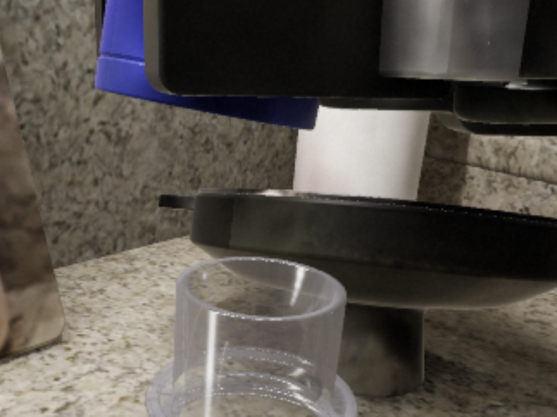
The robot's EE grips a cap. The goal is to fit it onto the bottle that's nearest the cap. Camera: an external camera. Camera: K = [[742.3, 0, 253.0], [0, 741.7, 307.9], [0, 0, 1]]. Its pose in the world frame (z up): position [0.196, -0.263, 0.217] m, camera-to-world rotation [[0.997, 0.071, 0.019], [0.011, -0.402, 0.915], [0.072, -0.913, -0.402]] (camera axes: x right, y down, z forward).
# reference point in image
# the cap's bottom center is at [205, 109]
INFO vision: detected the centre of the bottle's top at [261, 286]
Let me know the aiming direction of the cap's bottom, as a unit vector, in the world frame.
[-0.11, -0.14, -0.98]
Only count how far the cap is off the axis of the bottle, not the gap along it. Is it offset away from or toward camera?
Away
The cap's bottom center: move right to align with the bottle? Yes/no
yes
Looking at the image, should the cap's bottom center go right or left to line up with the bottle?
right
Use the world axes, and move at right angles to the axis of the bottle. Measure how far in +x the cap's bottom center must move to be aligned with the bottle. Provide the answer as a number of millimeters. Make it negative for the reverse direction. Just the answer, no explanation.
9.6
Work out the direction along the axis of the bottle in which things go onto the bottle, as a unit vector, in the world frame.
[0.00, 0.00, -1.00]
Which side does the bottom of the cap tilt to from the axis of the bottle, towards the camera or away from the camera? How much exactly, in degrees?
towards, 8 degrees
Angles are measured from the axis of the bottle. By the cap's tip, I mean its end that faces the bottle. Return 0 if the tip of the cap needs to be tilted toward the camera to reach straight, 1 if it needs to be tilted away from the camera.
1
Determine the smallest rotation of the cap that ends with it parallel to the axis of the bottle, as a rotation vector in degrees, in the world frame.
[8, -6, 0]
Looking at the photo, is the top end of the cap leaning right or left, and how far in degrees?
Right, 7°
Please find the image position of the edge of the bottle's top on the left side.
[175, 280]
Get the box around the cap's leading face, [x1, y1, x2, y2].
[93, 88, 314, 131]
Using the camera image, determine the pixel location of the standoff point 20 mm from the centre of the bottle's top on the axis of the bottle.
[272, 151]
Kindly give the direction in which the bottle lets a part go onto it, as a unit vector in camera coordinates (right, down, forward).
[-0.07, 0.91, 0.40]
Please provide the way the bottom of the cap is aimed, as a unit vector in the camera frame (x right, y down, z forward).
[-0.18, 0.95, 0.26]
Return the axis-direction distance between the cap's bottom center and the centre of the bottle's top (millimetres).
24.3 mm
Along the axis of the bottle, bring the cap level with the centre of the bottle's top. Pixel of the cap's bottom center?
[198, 272]
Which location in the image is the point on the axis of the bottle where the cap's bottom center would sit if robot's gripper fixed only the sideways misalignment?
[275, 119]
